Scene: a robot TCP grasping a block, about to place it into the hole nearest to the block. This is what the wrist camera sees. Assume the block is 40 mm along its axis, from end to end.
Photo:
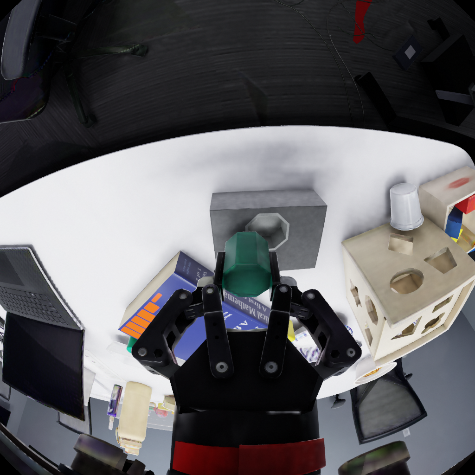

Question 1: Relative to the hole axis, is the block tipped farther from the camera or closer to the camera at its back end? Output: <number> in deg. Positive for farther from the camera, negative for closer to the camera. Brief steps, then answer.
If it were straight, the block would be seen about 37° from end-on
It's seen about 39° from end-on
Its back end leans 39 - 37 = 2° farther from the camera, so its leading end points closer to the camera
=> 2
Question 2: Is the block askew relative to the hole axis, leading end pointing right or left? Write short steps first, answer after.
Leading end at (246, 248)
30 mm back along its center line: (247, 272)
If it were straight, that would be at (249, 271)
The difference has a component of 2.5 px left
At about 1.27 px/mm, that's 2.5 / 1.27 = 2.0 mm
Its back end leans asin(2.0 / 30) = 4° that way, so its leading end points right
=> right
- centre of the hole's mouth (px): (267, 232)
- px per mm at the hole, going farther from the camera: 0.8
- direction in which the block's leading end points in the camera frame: [0.02, -0.59, 0.80]
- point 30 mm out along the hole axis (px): (272, 251)
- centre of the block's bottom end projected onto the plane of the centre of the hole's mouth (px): (245, 234)
